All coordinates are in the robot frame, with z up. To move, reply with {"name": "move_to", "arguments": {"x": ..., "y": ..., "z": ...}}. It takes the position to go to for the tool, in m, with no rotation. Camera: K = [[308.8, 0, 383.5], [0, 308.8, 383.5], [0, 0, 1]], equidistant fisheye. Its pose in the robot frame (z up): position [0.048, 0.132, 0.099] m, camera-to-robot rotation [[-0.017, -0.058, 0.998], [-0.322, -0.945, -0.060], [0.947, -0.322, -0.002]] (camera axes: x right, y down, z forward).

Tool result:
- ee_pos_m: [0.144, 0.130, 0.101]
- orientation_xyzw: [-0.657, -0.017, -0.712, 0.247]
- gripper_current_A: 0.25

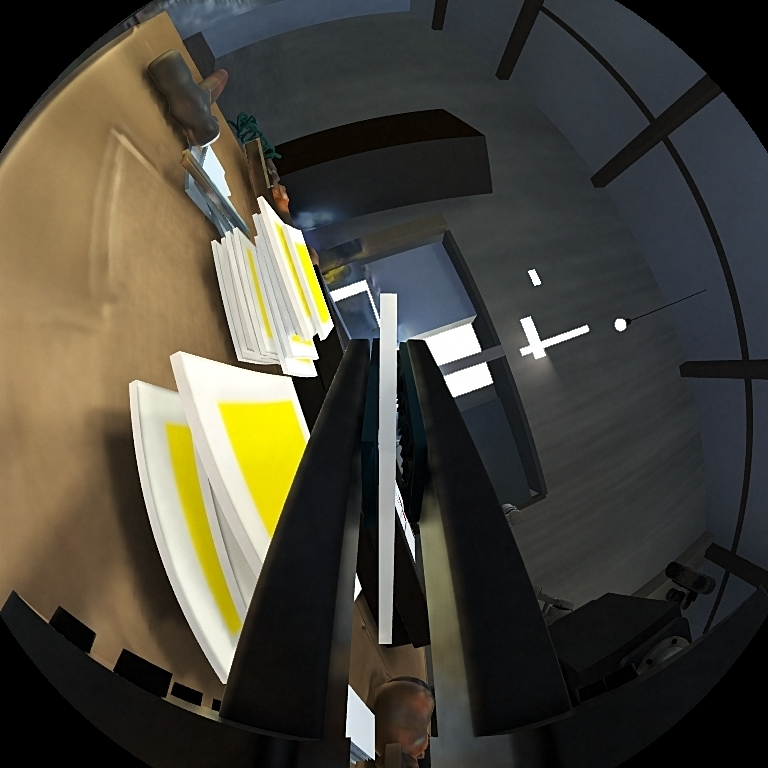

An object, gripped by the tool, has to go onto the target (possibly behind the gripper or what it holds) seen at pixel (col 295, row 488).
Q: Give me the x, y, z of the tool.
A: [0.144, 0.130, 0.101]
